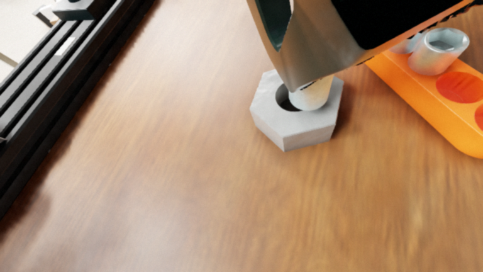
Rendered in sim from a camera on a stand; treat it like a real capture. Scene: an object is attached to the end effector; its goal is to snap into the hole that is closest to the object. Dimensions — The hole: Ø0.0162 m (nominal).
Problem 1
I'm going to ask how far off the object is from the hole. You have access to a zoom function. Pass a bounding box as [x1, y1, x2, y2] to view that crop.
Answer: [240, 20, 380, 160]
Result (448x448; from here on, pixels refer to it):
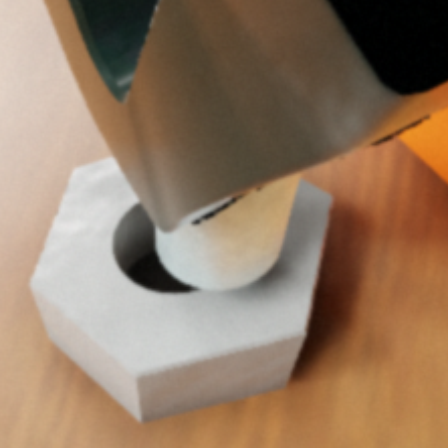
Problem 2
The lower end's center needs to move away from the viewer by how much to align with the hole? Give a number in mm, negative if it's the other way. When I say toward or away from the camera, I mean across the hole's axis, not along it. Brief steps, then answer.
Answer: Lower end at [216, 241], hole at [176, 239]
Gap along the axis ≈ 4.7 mm
Pushed straight in, it lands at [214, 264]
Its miss has a component of 24.9 px toward the viewer
Scale that way ≈ 6.64 px/mm
Offset = 24.9 / 6.64 = 3.8 mm
=> 3.8
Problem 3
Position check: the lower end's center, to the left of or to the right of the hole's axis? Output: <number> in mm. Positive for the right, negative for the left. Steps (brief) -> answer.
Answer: Lower end at [216, 241], hole at [176, 239]
Gap along the axis ≈ 4.7 mm
Pushed straight in, it lands at [214, 264]
Its miss has a component of 39.3 px to the right
Scale that way ≈ 8.35 px/mm
Offset = 39.3 / 8.35 = 4.7 mm
=> 4.7
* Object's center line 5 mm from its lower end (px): [220, 214]
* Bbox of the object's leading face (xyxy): [155, 193, 281, 292]
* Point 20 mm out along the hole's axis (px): [177, 117]
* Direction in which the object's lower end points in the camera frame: [0.22, 0.41, 0.89]
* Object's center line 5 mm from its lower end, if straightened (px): [219, 213]
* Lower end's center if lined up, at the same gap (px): [176, 216]
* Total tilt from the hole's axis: 1°
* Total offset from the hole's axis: 6.0 mm
